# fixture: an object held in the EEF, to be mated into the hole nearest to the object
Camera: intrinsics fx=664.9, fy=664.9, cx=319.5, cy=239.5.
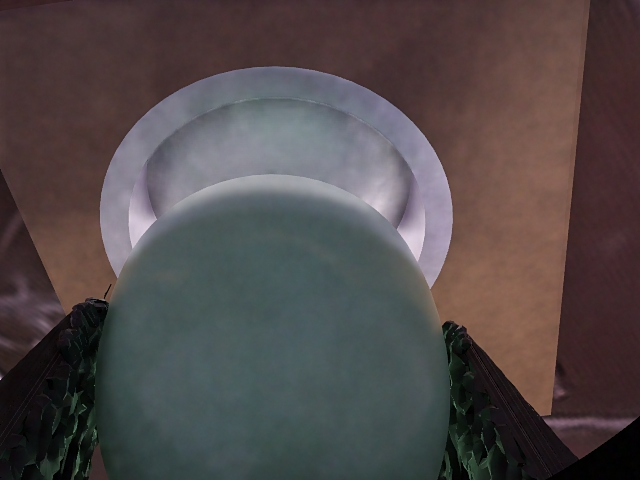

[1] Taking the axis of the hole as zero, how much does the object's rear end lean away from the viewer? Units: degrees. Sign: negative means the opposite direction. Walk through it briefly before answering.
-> If it were straight, the object would be seen about 42° from end-on
It's seen about 24° from end-on
Its rear end leans 42 - 24 = 18° toward the viewer, so its leading end points away from the viewer
Answer: -18

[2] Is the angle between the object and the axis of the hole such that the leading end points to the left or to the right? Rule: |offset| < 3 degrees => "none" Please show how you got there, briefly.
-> Leading end at [273, 330]
30 mm back along its center line: [276, 413]
If it were straight, that would be at [269, 460]
The difference has a component of 5.9 px to the right
At about 6.61 px/mm, that's 5.9 / 6.61 = 0.9 mm
Its rear end leans asin(0.9 / 30) = 2° that way, so its leading end points to the left
Answer: none

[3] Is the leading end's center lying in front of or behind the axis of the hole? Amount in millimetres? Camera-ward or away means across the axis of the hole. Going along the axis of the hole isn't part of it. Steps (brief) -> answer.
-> Leading end at [273, 330], hole at [278, 236]
Gap along the axis ≈ 27.1 mm
Pushed straight in, it lands at [275, 250]
Its miss has a component of 13.6 px away from the viewer
Scale that way ≈ 3.69 px/mm
Offset = 13.6 / 3.69 = 3.7 mm
Answer: Behind, 3.7 mm

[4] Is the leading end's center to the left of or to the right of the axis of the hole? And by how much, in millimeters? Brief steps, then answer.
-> Leading end at [273, 330], hole at [278, 236]
Gap along the axis ≈ 27.1 mm
Pushed straight in, it lands at [275, 250]
Its miss has a component of 2.2 px to the left
Scale that way ≈ 4.47 px/mm
Offset = 2.2 / 4.47 = 0.5 mm
Answer: Left, 0.5 mm

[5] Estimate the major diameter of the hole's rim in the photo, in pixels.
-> 296 px

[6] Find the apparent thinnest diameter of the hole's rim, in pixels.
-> 247 px

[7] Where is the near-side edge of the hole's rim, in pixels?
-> [282, 96]

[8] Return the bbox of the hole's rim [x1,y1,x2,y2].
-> [129, 97, 424, 345]

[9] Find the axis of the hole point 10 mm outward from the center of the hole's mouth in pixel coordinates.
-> [277, 262]

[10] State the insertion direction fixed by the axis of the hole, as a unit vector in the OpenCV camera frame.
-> [-0.04, -0.56, 0.83]

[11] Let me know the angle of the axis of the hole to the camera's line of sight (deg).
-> 33 degrees

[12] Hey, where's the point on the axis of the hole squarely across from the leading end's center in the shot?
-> [276, 315]

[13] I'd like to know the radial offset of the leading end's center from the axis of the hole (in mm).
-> 3.7 mm
